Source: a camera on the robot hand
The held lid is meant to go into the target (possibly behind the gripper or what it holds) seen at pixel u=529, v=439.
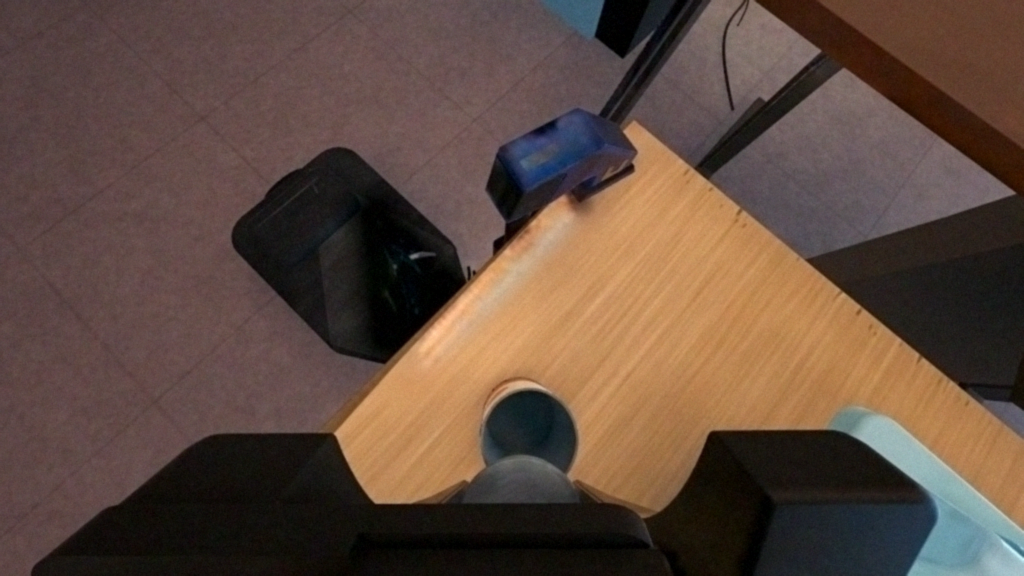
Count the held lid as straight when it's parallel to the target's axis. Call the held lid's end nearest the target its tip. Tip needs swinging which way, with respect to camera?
Away from the camera.

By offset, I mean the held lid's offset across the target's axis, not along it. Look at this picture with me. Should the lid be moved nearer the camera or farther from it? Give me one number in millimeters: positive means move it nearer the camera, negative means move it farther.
+18.3 mm

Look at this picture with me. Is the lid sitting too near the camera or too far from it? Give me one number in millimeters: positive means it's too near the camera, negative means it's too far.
-18.3 mm

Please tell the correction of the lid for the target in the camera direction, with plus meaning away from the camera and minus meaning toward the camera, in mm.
-18.3 mm

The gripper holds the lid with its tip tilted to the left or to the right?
The tip is tilted to the right.

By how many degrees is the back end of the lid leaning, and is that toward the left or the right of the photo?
8°, toward the left.

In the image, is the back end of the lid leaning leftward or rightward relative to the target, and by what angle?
Leftward, 8°

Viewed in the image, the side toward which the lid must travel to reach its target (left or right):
Right

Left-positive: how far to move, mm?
-10.7 mm
